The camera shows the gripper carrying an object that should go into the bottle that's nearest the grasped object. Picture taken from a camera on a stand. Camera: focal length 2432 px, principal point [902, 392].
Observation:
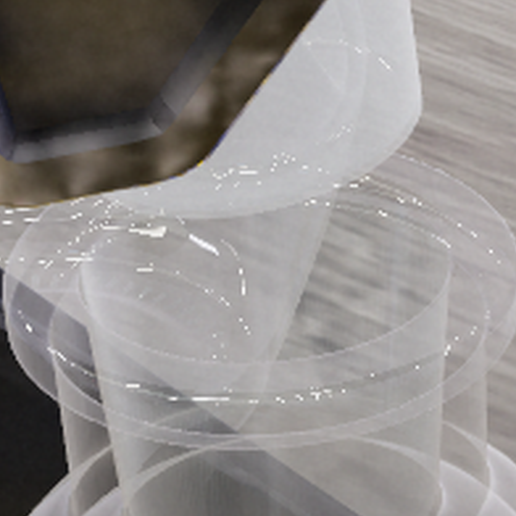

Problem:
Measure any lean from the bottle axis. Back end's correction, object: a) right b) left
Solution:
a

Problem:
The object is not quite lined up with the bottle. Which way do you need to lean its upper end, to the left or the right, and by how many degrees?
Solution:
To the right, 9°
